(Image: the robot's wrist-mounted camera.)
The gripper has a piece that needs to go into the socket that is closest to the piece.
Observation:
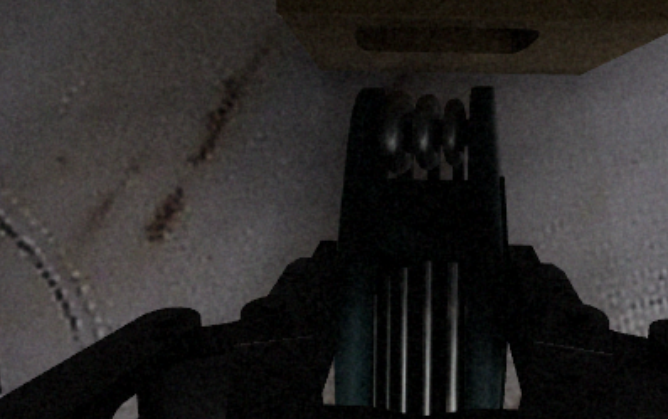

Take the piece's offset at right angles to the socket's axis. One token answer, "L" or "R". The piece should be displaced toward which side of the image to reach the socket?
R
